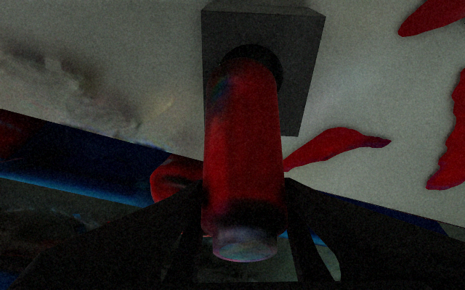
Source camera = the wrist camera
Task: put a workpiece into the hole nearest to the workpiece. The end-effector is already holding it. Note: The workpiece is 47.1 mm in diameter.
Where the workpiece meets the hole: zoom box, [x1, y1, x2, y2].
[130, 0, 420, 290]
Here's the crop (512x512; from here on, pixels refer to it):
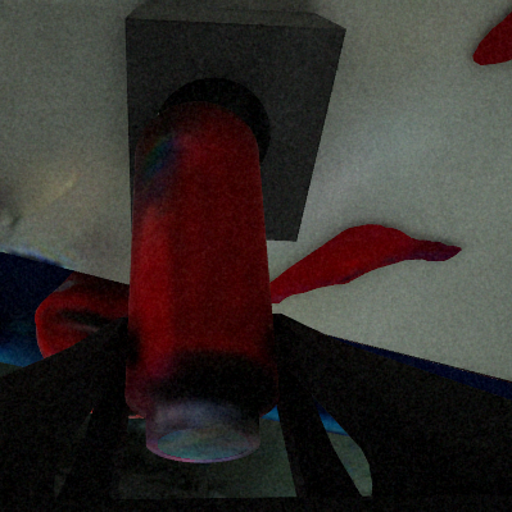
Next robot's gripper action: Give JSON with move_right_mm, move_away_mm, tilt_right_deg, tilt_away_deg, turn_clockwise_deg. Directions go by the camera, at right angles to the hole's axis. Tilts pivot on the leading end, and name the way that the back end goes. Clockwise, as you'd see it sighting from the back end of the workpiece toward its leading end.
{"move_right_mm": 6.2, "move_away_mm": -0.5, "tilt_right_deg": 0, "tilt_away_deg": -13, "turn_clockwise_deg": 0}
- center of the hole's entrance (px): (211, 139)
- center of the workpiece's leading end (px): (196, 154)
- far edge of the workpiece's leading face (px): (199, 198)
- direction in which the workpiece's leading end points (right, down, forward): [0.01, -0.74, 0.67]
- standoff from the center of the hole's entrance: 14.0 mm
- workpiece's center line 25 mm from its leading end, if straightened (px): (196, 181)
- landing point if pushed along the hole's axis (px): (196, 141)
